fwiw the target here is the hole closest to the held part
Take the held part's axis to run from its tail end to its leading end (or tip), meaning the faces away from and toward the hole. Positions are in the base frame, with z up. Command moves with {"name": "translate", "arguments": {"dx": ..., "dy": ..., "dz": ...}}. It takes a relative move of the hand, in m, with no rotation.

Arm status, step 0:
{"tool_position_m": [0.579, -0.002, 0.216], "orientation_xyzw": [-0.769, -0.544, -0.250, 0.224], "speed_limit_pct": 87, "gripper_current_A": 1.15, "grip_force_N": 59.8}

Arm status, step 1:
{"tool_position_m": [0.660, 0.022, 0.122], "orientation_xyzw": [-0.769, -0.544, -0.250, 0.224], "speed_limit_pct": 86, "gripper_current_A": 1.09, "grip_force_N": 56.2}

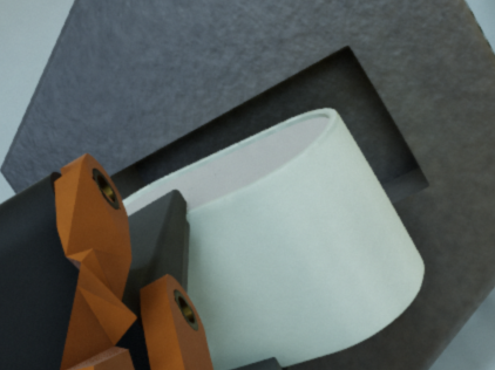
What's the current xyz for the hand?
[0.660, 0.022, 0.122]
